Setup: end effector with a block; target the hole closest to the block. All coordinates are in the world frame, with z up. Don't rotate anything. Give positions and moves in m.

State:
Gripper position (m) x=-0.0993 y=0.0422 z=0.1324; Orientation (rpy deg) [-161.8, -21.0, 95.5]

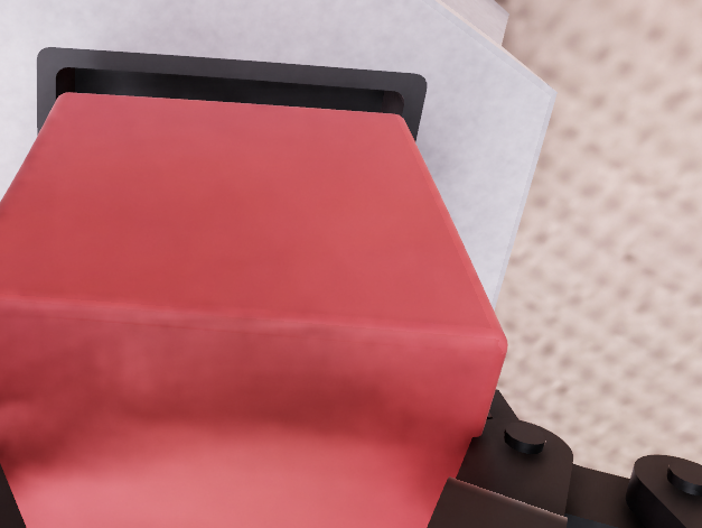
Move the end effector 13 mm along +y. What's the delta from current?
x=0.0000 y=0.0130 z=0.0000
